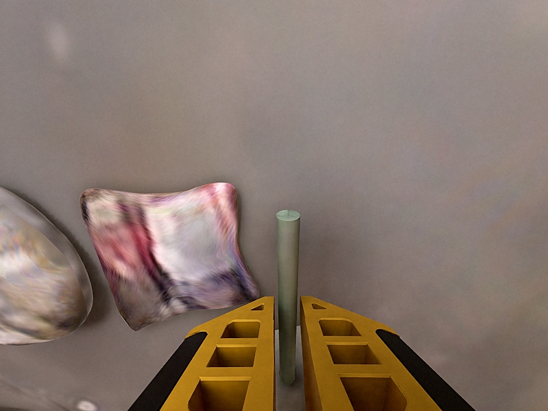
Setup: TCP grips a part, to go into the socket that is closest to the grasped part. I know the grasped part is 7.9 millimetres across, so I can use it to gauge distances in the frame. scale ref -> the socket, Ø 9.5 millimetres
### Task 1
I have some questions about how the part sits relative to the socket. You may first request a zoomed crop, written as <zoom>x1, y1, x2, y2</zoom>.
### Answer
<zoom>230, 311, 330, 411</zoom>
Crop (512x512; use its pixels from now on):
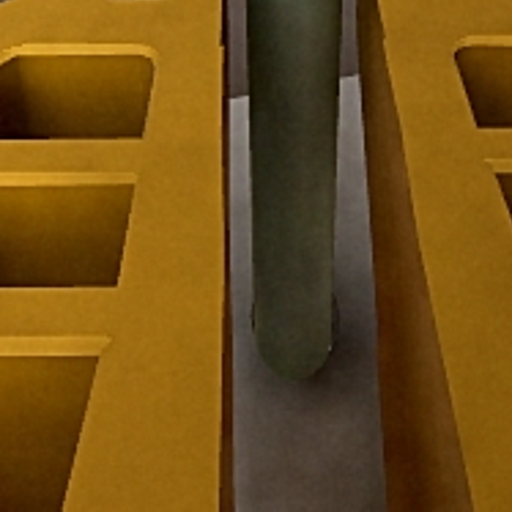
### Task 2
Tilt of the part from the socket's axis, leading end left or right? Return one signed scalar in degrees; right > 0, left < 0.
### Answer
-1
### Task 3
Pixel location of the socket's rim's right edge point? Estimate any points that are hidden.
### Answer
[340, 316]
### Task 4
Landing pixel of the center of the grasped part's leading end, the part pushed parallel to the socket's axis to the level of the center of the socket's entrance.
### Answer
[293, 354]
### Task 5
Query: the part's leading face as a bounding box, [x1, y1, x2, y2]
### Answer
[253, 288, 331, 380]
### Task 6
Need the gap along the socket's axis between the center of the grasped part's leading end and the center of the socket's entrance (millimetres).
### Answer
3.4 mm
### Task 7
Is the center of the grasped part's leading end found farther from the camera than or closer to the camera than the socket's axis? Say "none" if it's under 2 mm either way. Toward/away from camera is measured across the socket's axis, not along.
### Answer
closer
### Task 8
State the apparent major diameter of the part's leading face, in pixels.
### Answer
92 px
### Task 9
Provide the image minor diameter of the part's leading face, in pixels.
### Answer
76 px
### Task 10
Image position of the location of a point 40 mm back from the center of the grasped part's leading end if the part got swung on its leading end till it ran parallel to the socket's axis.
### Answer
[286, 41]
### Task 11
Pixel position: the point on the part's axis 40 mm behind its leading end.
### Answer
[293, 81]
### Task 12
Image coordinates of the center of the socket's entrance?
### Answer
[295, 315]
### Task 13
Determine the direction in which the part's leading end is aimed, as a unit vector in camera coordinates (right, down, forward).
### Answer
[0.03, 0.91, 0.42]
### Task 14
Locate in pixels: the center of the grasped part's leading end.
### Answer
[292, 332]
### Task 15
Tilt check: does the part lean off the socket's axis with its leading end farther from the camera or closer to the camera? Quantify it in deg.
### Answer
farther, 6 deg
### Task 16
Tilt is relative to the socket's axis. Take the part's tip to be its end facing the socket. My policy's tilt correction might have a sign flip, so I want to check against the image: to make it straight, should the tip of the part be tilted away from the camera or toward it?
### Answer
The tip should be tilted toward the camera.
